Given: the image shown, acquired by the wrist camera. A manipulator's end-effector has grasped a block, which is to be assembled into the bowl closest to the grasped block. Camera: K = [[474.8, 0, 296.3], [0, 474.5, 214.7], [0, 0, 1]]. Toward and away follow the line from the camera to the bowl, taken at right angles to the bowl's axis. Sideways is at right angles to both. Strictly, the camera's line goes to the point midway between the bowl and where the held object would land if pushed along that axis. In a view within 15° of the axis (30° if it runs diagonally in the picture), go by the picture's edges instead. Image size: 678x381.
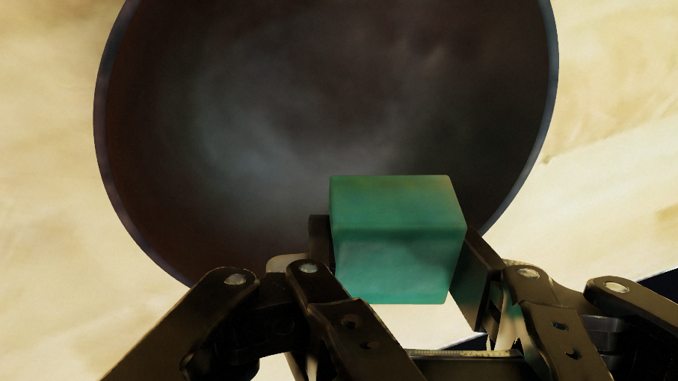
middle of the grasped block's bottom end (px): (383, 215)
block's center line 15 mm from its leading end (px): (388, 244)
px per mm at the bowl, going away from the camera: 2.3
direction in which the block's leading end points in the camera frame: [0.01, -0.67, 0.75]
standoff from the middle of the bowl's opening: 18.6 mm
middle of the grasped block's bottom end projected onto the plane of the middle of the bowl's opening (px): (367, 188)

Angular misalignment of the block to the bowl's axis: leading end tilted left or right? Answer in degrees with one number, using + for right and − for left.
13

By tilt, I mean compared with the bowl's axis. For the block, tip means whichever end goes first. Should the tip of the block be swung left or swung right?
It should be swung left.

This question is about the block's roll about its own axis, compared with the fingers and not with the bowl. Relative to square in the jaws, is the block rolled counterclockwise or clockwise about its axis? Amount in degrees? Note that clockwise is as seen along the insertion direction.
2 degrees counterclockwise

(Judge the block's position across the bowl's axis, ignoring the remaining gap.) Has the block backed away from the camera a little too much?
Yes

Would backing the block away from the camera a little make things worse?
Yes

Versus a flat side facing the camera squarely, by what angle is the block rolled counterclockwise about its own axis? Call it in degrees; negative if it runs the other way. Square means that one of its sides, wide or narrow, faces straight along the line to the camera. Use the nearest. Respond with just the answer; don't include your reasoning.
-14
